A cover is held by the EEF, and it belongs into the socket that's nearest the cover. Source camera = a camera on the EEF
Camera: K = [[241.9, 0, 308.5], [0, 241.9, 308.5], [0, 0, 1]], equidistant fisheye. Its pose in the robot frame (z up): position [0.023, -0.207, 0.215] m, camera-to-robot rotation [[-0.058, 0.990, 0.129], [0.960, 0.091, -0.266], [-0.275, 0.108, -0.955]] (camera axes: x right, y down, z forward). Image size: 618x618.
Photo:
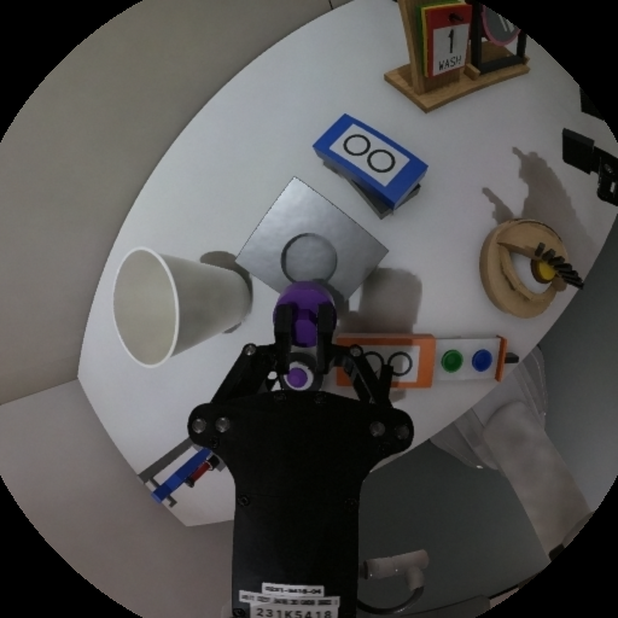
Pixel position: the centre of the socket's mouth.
(308, 261)
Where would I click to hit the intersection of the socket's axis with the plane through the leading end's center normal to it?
(308, 269)
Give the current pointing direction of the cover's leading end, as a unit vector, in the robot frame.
[-0.25, -0.27, -0.93]
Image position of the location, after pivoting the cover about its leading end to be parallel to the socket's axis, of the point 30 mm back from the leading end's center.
(303, 329)
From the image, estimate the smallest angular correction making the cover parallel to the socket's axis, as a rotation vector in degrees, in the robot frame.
[0, 1, 0]
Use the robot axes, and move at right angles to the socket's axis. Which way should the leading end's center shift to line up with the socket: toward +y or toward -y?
+y
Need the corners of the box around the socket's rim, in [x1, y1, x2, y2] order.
[280, 233, 337, 288]
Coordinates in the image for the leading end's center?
(305, 308)
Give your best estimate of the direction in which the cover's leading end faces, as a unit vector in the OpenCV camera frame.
[0.01, -0.38, 0.93]
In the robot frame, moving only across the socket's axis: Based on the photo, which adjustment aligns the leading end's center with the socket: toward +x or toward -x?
-x
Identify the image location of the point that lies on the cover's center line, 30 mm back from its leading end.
(304, 329)
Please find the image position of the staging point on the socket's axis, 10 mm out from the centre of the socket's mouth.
(308, 264)
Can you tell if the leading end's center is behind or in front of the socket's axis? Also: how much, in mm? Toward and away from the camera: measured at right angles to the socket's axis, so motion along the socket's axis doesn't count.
Behind, 26.2 mm
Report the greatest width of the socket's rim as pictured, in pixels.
57 px
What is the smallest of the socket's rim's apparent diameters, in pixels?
55 px
